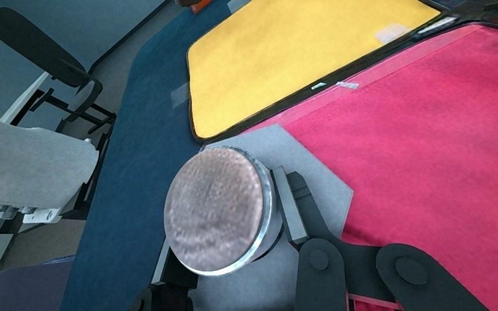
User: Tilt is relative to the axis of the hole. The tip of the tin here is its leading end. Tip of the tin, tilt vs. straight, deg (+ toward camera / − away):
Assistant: -3°
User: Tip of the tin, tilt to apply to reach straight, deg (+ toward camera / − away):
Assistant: 3°
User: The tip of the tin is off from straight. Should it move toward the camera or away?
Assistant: toward
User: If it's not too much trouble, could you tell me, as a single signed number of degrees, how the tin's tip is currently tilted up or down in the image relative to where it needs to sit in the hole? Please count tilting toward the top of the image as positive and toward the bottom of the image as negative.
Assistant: +4°
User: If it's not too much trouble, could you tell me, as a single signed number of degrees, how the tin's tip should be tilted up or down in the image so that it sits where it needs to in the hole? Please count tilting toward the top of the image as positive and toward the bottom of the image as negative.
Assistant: -4°
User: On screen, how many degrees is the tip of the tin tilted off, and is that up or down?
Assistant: 4°, up
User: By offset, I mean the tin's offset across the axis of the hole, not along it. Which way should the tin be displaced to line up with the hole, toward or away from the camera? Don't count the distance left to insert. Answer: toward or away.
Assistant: away
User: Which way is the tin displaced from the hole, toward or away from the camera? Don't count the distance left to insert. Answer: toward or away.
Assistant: toward
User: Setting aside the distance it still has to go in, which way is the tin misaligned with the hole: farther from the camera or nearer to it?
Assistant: Nearer
